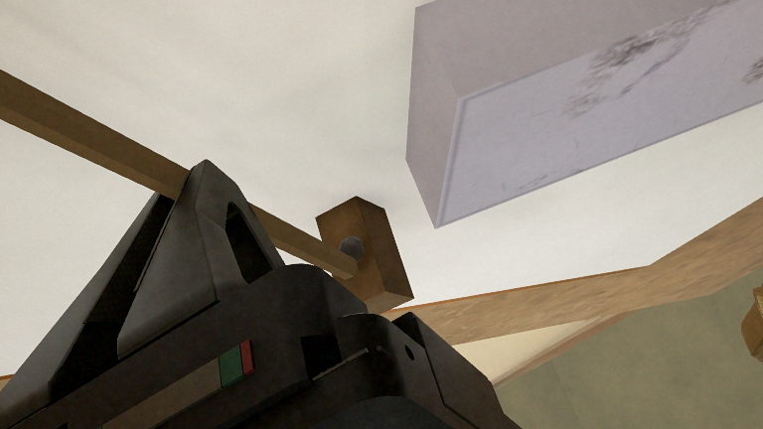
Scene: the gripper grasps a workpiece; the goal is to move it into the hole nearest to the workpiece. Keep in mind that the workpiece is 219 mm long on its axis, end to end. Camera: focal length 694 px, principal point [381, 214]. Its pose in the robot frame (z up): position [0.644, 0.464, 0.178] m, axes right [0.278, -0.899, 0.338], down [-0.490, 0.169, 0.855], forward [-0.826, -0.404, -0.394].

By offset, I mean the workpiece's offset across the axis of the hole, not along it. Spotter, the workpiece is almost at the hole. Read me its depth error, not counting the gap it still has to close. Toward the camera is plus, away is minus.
+4.4 mm

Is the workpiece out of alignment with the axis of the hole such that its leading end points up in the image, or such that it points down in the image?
down

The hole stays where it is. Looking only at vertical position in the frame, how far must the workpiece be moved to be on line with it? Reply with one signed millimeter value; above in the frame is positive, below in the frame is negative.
+6.5 mm

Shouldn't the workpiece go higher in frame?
Yes

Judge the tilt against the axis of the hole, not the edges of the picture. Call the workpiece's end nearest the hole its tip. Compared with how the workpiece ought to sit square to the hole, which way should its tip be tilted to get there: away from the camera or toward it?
Toward it

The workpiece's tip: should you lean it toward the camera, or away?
toward

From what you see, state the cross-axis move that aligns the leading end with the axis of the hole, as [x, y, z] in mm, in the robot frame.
[0.8, -0.7, -7.8]

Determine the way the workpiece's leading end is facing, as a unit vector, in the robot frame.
[-0.74, -0.67, 0.06]

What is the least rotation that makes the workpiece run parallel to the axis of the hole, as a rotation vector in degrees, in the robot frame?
[2, -2, 5]

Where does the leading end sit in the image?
[346, 267]

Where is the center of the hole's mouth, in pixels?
[350, 250]

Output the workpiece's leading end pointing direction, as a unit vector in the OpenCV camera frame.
[0.42, 0.30, 0.86]

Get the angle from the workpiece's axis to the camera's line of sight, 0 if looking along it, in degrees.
31.0°

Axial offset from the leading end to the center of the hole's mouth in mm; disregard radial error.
6.2 mm

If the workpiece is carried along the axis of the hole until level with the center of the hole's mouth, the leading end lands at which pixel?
[355, 270]

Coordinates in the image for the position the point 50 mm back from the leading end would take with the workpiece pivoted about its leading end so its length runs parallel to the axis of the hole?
[263, 244]

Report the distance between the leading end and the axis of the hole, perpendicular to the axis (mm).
7.8 mm
